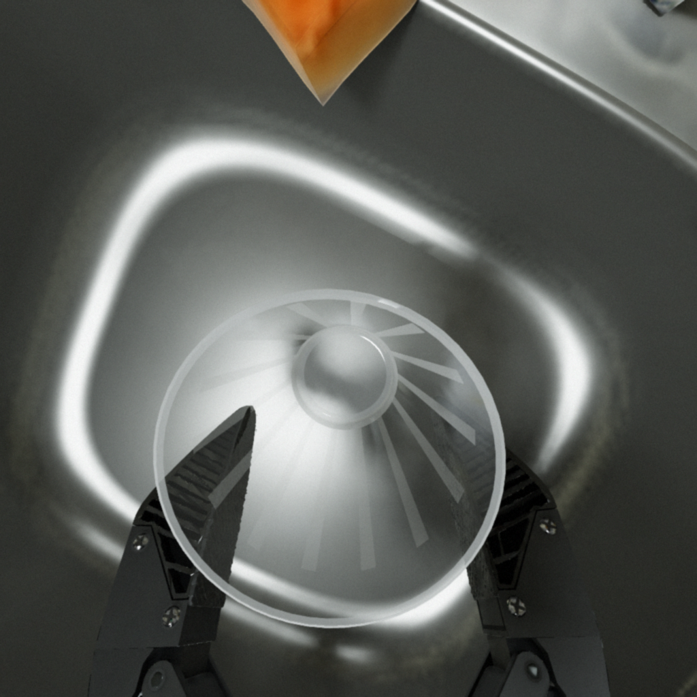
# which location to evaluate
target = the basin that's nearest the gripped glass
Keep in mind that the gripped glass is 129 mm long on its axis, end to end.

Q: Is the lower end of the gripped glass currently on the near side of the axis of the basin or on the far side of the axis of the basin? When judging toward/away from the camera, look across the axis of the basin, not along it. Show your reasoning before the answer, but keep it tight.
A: Leading end at (345, 374), basin at (307, 415)
Gap along the axis ≈ 5.6 mm
Pushed straight in, it lands at (345, 372)
Its miss has a component of 52.6 px to the near side
Scale that way ≈ 1.43 px/mm
Offset = 52.6 / 1.43 = 36.8 mm
=> Near side
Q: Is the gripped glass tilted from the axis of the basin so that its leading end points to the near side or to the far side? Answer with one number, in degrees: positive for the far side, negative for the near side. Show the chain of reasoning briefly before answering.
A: If it were straight, the gripped glass would be seen about 14° from end-on
It's seen about 11° from end-on
Its back end leans 14 - 11 = 3° to the near side, so its leading end points to the far side
=> +3
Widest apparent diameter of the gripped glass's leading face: 93 px
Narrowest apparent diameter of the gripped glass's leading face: 91 px
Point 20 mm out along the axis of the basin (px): (302, 427)
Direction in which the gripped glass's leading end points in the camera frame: [0.03, -0.10, 0.99]
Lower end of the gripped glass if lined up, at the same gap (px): (306, 419)
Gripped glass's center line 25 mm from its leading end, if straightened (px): (343, 385)
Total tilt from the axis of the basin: 4 deg
